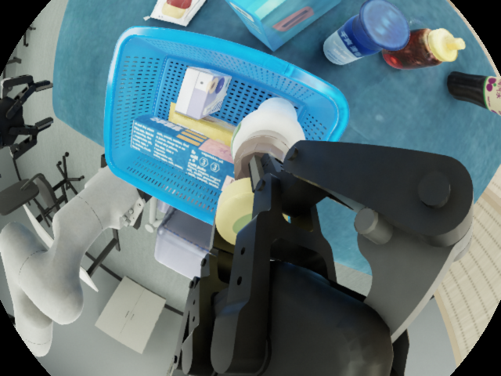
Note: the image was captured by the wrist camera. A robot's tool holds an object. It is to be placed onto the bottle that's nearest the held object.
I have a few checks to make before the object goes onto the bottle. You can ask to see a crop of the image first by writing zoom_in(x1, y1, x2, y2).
zoom_in(220, 140, 340, 260)
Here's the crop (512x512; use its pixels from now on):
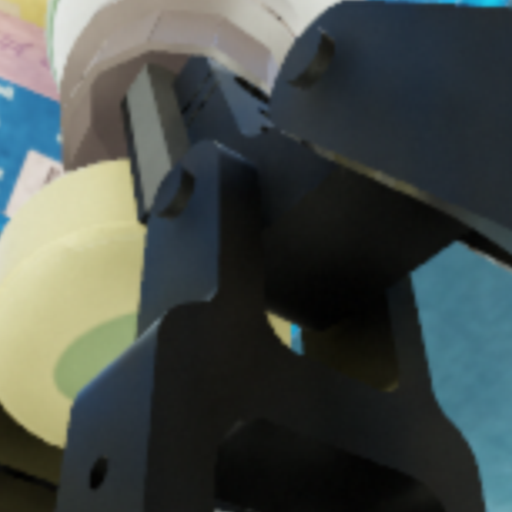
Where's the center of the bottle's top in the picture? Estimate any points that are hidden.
(173, 152)
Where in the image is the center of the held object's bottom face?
(130, 279)
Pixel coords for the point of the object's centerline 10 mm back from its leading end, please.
(134, 322)
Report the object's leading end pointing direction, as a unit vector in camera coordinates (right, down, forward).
[-0.06, -0.50, 0.86]
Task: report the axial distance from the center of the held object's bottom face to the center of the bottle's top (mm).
10.7 mm
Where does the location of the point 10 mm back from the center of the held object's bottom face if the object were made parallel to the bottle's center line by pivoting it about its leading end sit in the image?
(117, 322)
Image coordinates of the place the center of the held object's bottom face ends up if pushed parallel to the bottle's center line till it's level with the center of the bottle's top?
(142, 238)
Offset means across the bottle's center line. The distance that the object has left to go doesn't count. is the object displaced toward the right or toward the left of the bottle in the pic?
toward the left
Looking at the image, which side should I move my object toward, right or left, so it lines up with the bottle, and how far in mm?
Right, 0.9 mm
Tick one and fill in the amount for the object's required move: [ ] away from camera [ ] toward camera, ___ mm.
Toward camera, 16.1 mm
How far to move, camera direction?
16.1 mm toward the camera.
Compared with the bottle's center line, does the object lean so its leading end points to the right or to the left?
Left
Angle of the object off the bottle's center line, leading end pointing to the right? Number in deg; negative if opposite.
-13
